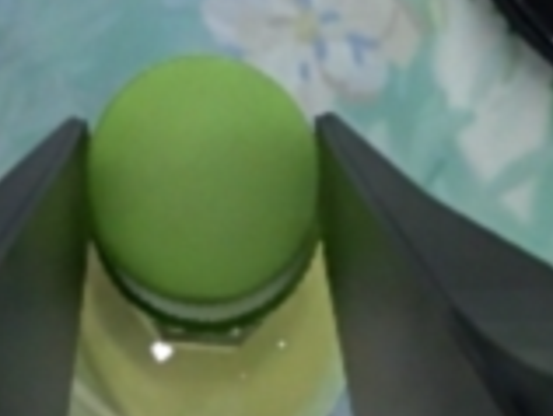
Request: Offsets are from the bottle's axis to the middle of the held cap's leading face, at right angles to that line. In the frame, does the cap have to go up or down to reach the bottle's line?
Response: It has to go down in the frame.
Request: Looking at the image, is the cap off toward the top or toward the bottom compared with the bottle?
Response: It's off toward the top of the image.
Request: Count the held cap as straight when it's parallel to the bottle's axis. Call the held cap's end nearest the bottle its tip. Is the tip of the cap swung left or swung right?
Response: It's swung right.
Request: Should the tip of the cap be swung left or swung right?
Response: It should be swung left.
